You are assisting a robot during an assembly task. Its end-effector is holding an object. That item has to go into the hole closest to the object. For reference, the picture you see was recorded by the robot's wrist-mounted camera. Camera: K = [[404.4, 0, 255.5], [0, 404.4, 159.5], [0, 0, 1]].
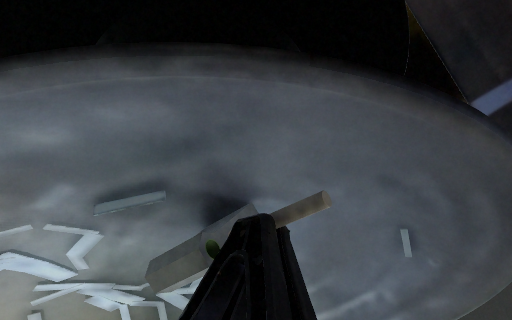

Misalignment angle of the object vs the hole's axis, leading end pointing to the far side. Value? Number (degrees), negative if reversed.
0
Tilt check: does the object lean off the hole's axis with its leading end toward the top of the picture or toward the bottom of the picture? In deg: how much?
up, 3°
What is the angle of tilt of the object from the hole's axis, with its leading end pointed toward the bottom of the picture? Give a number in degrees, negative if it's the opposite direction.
-3
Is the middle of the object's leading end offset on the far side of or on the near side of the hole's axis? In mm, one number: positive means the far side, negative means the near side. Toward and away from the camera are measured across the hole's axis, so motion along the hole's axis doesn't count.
-3.2
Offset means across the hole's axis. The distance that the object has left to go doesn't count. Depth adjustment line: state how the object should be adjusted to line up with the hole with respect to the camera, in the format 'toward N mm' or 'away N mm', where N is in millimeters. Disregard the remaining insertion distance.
away 3.2 mm
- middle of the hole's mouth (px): (213, 249)
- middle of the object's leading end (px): (232, 238)
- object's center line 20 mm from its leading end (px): (279, 218)
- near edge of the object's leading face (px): (228, 240)
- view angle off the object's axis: 53°
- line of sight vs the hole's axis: 50°
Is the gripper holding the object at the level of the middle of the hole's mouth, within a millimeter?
no
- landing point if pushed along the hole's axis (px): (207, 251)
